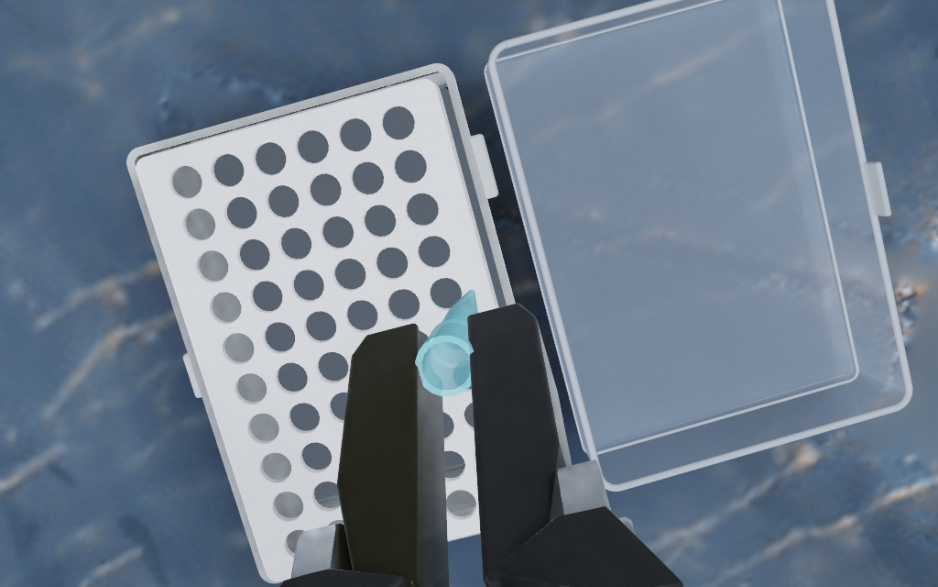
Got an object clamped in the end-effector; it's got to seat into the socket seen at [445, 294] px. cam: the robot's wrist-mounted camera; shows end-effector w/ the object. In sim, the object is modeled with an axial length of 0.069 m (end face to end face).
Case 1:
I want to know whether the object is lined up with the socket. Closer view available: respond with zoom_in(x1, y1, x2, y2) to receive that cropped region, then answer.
zoom_in(420, 210, 590, 380)
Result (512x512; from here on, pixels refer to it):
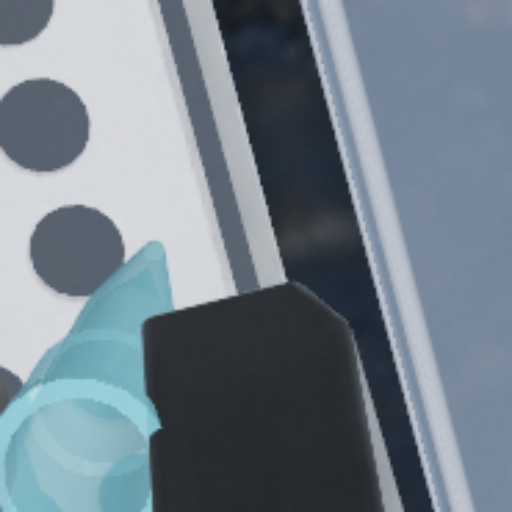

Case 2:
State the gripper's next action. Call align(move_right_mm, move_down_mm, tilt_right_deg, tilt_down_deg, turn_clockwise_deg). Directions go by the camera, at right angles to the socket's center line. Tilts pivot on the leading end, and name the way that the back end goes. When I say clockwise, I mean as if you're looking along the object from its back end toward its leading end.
align(-6.8, 3.4, 1, 1, 0)
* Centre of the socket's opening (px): (76, 253)
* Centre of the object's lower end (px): (154, 250)
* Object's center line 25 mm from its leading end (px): (133, 310)
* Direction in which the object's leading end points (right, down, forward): [0.06, -0.15, 0.99]
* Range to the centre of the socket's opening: 22.8 cm
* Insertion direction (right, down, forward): [0.03, -0.16, 0.99]
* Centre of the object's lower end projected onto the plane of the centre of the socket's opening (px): (161, 212)
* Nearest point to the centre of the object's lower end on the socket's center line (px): (61, 295)
